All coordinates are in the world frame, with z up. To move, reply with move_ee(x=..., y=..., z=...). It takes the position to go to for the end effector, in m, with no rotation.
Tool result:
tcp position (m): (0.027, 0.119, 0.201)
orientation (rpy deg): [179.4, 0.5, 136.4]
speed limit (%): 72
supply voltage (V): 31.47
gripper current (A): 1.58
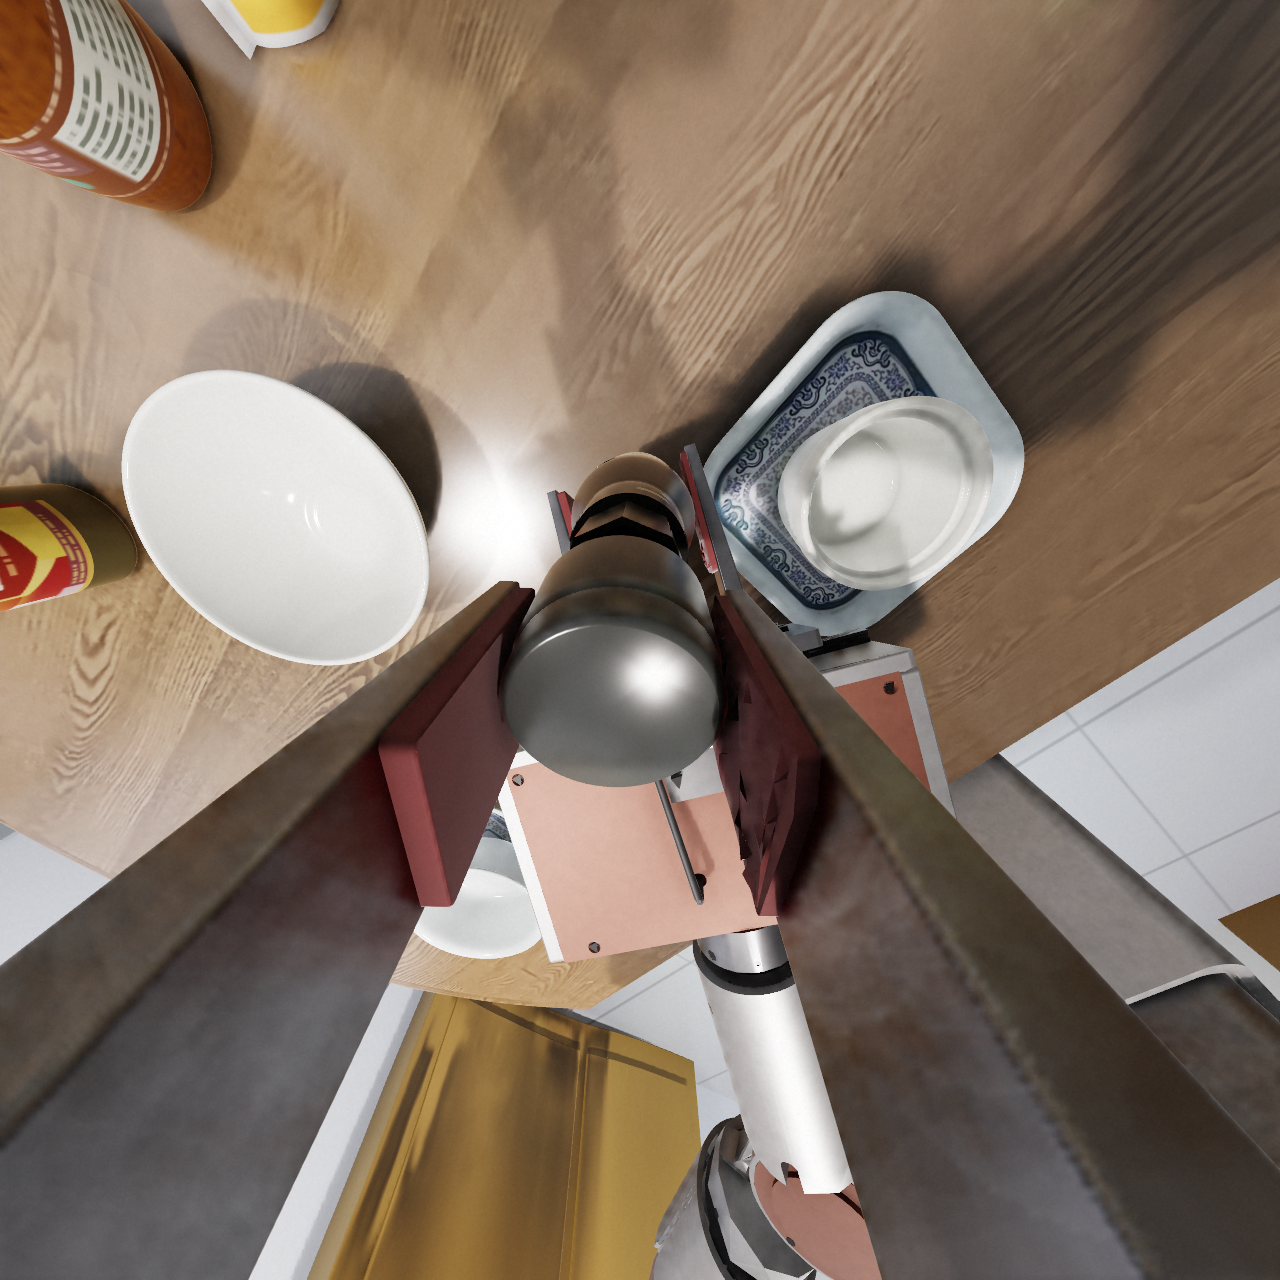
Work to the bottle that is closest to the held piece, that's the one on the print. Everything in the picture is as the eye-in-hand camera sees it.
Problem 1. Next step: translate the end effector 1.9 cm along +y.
move_ee(x=0.027, y=0.138, z=0.201)
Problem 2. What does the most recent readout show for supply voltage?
31.47 V
